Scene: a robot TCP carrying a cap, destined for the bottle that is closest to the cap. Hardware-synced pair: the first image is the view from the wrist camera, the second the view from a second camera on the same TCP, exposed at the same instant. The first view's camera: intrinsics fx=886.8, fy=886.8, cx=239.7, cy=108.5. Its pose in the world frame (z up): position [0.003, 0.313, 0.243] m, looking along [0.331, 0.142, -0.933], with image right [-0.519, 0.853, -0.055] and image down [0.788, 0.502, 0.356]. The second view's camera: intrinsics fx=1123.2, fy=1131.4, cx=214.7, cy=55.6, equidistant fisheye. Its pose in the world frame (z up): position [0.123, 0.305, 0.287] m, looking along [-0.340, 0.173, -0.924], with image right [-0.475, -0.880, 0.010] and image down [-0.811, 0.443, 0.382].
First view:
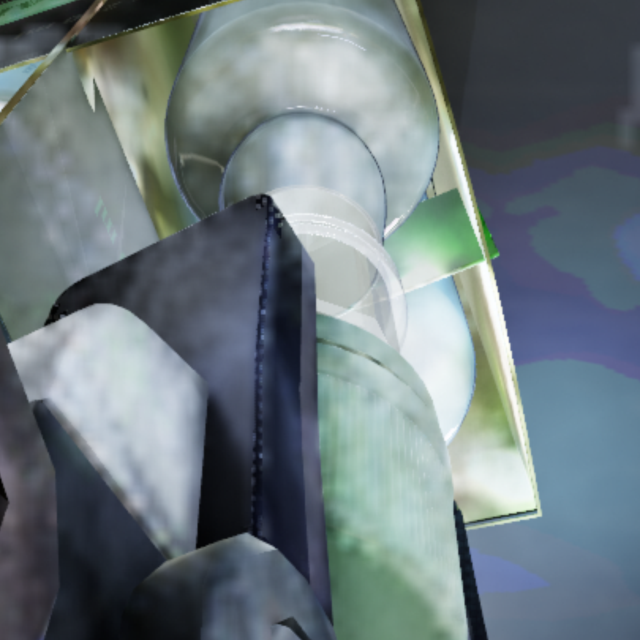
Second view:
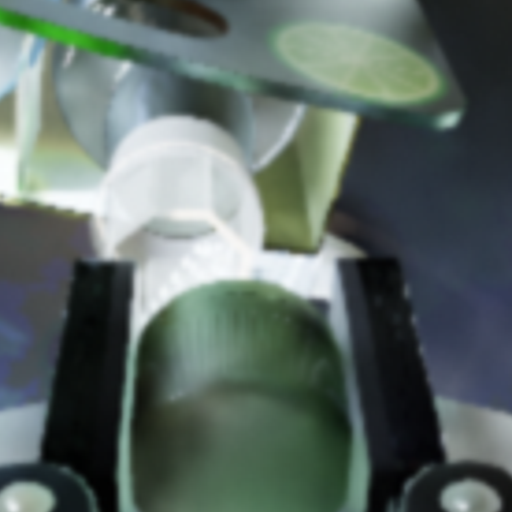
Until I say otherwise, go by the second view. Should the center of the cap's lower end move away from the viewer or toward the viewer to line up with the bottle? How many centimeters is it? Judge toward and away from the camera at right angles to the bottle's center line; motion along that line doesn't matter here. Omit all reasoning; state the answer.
0.24 cm toward
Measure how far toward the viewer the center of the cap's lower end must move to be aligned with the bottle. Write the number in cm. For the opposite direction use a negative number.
0.24
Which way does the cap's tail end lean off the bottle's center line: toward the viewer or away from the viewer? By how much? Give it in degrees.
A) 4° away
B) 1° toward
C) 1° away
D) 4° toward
D
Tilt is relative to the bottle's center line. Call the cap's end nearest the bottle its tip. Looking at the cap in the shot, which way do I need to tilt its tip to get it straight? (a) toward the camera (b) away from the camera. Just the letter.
a
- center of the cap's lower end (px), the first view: x=289, y=429
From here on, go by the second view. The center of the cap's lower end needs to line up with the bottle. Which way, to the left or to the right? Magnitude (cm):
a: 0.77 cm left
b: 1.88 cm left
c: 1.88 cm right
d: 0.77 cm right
a
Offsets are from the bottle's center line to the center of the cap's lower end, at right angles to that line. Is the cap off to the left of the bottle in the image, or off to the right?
It's off to the right.
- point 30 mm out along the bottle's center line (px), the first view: x=311, y=635
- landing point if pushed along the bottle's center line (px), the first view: x=290, y=315
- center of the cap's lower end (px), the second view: x=237, y=368
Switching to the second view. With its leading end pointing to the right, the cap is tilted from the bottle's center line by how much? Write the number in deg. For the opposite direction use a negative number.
1
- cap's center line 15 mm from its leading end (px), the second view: x=240, y=446
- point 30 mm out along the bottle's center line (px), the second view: x=170, y=425
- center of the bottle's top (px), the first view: x=305, y=378
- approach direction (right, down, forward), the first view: [0.05, -0.36, 0.93]
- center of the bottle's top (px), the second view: x=175, y=273
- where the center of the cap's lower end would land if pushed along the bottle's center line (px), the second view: x=234, y=288
